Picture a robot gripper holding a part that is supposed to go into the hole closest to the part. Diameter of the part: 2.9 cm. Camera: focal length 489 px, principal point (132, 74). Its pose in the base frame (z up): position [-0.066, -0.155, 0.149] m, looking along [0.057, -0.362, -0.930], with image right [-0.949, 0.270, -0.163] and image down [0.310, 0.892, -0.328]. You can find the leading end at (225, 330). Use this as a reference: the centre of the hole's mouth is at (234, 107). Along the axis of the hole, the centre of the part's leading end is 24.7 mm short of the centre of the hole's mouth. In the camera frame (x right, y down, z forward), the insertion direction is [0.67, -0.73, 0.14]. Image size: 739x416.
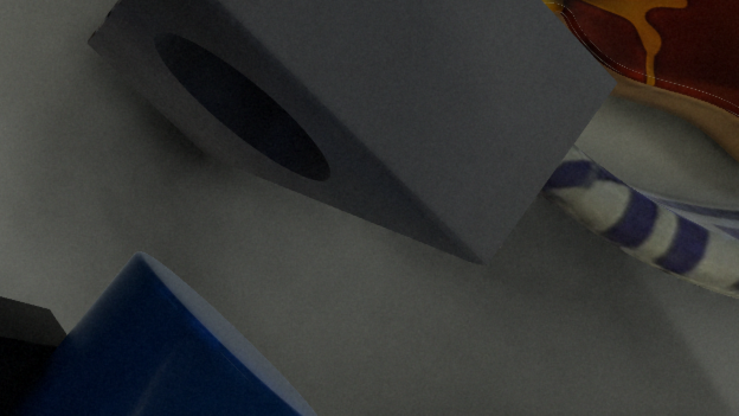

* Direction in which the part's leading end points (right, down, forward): [0.66, -0.74, 0.16]

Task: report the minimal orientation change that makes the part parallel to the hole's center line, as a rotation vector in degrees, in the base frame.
[0, 1, -1]

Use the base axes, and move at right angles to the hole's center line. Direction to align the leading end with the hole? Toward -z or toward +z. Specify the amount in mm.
6.5 mm -z

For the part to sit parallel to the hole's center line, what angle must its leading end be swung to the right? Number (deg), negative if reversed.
1
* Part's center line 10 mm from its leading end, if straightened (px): (173, 396)

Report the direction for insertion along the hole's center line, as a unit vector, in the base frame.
[-0.85, -0.52, 0.00]

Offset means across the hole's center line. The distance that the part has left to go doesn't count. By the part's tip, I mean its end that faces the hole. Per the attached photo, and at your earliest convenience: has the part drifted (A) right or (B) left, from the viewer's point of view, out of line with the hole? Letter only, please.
A

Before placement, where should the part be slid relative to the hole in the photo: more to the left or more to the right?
It should be slid more to the left.
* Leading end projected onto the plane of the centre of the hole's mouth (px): (345, 179)
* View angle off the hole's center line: 77°

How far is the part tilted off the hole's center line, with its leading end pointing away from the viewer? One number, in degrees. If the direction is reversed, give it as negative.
1

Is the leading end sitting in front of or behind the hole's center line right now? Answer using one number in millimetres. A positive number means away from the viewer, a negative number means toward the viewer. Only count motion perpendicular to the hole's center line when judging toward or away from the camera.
-7.0

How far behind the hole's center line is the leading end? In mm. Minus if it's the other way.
-7.0
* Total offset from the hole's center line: 19.2 mm
